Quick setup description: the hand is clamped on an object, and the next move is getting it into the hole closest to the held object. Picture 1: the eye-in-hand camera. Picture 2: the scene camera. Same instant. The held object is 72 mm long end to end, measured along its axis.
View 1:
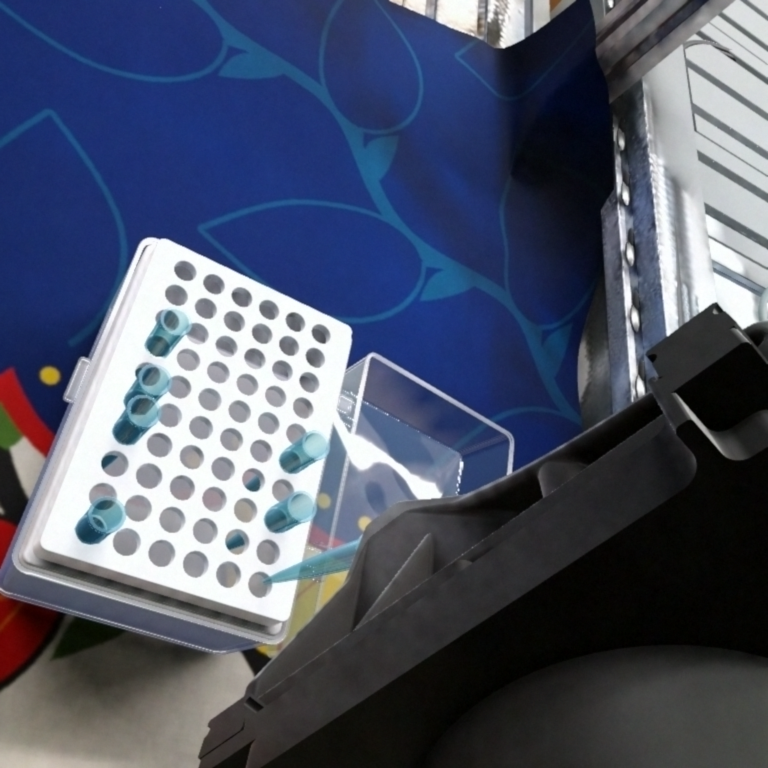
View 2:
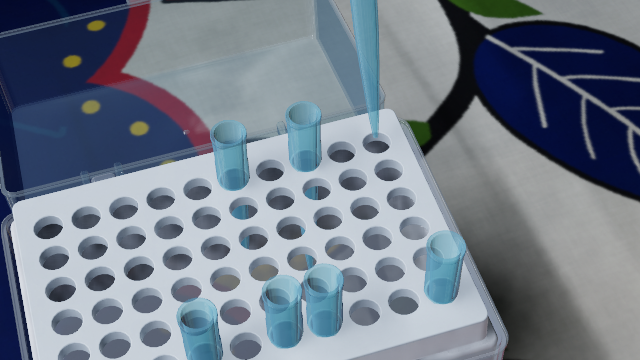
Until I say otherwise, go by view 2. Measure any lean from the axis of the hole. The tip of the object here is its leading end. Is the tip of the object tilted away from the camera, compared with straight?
No

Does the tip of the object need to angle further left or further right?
Further left

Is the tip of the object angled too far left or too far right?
Too far right

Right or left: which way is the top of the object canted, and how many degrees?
Left, 4 degrees
